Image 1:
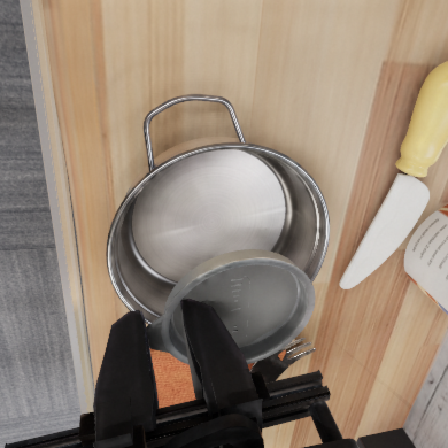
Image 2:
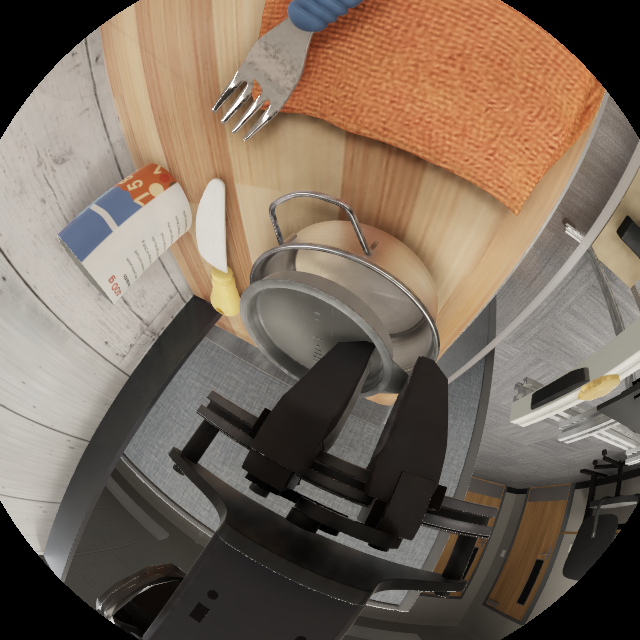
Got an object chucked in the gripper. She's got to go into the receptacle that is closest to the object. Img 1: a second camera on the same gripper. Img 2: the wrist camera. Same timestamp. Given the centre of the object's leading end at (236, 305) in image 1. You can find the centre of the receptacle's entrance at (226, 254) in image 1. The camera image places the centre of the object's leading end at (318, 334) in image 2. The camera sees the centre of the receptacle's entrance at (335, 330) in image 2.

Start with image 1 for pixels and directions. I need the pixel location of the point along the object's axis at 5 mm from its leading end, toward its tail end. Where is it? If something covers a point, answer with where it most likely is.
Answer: (239, 314)
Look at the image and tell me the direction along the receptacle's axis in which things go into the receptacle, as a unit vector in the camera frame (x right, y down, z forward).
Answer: [-0.26, -0.48, 0.84]
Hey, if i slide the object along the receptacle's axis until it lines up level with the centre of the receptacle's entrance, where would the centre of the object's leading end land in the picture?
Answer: (228, 285)
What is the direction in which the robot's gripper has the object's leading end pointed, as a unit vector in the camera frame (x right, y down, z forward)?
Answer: [-0.26, -0.59, 0.77]
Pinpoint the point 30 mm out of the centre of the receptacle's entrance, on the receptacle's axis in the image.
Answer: (244, 298)
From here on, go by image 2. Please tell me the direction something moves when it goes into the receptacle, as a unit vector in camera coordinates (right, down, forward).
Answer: [0.44, -0.75, 0.50]
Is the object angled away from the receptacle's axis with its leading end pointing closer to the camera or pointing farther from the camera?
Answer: farther
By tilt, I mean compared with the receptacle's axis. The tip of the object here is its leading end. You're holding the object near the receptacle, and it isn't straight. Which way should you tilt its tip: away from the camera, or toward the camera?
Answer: toward
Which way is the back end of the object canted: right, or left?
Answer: It's canted left.
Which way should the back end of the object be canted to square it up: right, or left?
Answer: It should be canted right.
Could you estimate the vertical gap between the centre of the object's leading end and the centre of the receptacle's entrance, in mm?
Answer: 14.1
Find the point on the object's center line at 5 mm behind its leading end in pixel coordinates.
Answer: (312, 344)
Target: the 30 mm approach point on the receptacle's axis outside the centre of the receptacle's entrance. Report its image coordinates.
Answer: (305, 385)
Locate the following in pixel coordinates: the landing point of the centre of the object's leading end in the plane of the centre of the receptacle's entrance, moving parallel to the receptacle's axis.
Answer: (333, 308)
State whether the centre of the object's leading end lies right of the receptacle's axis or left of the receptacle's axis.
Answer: left
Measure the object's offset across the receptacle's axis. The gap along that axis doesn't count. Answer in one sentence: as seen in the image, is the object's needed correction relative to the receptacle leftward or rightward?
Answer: Its needed correction is rightward.
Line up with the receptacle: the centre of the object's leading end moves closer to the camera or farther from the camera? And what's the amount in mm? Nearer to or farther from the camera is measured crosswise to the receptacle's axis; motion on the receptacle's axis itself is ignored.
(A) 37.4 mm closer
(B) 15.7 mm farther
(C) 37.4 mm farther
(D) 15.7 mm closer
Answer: B
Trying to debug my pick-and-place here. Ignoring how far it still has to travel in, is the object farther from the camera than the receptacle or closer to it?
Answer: Closer
